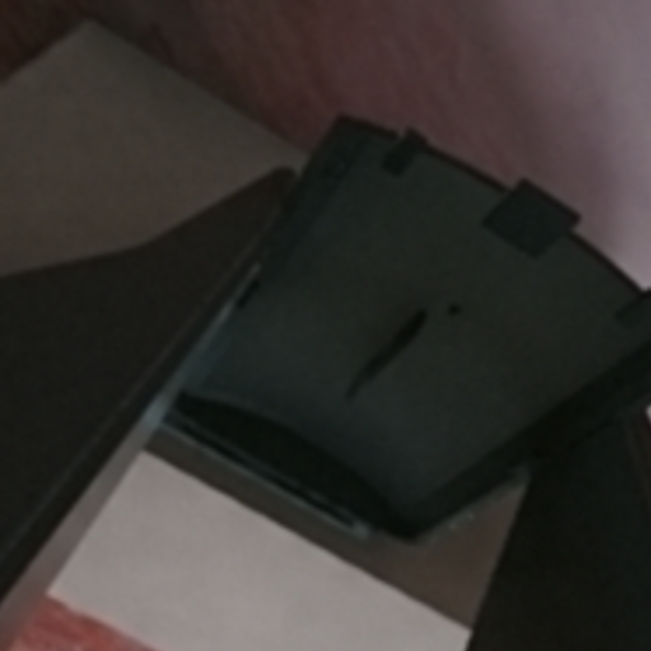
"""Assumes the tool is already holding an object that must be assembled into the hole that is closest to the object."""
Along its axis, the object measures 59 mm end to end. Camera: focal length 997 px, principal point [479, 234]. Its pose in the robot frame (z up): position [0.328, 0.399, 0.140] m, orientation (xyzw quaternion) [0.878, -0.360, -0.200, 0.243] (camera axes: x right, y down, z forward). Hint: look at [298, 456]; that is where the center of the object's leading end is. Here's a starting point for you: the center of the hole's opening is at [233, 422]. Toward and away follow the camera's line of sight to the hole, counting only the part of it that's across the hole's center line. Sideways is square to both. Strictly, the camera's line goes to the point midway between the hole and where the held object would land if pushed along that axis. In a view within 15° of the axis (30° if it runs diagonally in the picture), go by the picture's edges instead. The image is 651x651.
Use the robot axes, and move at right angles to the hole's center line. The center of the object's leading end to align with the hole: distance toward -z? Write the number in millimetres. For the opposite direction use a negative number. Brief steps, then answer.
Move to the right ≈ -9.0 mm, along [0.18, -0.97, 0.16]
Move away from the viewer ≈ 0.9 mm, along [0.03, -0.16, -0.99]
z: -9.0 × 0.16 + 0.9 × -0.99 = -2.3 mm
Answer: +2.3
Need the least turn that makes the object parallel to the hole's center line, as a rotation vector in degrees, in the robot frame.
[-2, 13, 0]
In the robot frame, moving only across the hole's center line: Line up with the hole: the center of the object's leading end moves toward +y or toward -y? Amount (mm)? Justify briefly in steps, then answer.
Move to the right ≈ -9.0 mm, along [0.18, -0.97, 0.16]
Move away from the viewer ≈ 0.9 mm, along [0.03, -0.16, -0.99]
y: -9.0 × -0.97 + 0.9 × -0.16 = 8.6 mm
Answer: +y, 8.6 mm
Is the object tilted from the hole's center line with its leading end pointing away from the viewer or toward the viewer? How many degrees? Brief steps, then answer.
If it were straight, the object would be seen about 39° from end-on
It's seen about 27° from end-on
Its tail end leans 39 - 27 = 12° toward the viewer, so its leading end points away from the viewer
Answer: Away, 12°
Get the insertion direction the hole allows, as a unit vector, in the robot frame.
[-0.98, -0.18, 0.00]
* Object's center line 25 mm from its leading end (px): [377, 378]
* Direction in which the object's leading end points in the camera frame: [-0.47, 0.49, 0.73]
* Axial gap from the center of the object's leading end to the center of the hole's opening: 3.3 mm
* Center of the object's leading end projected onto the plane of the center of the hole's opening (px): [287, 470]
